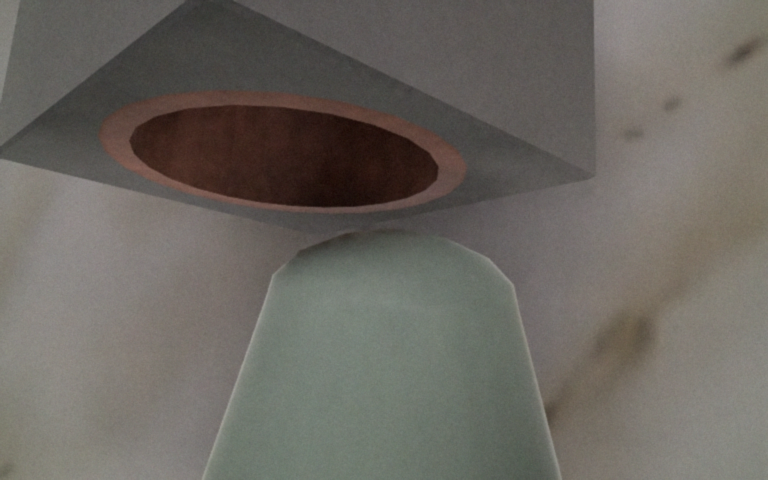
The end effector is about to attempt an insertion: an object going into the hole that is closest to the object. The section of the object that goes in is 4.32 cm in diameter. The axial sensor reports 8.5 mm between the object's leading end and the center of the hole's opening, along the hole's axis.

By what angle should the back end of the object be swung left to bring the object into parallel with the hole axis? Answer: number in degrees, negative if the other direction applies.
1
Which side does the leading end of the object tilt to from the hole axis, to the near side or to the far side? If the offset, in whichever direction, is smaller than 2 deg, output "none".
Near side
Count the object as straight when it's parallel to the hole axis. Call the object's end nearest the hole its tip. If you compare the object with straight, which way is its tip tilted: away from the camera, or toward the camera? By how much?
Toward the camera, 10 degrees
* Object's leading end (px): [397, 229]
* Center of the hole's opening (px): [288, 167]
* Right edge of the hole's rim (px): [437, 178]
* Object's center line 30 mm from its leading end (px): [385, 439]
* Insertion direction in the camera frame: [0.05, -0.97, 0.22]
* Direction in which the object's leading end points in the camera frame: [0.06, -1.00, 0.04]
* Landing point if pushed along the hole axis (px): [399, 173]
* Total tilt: 10 deg
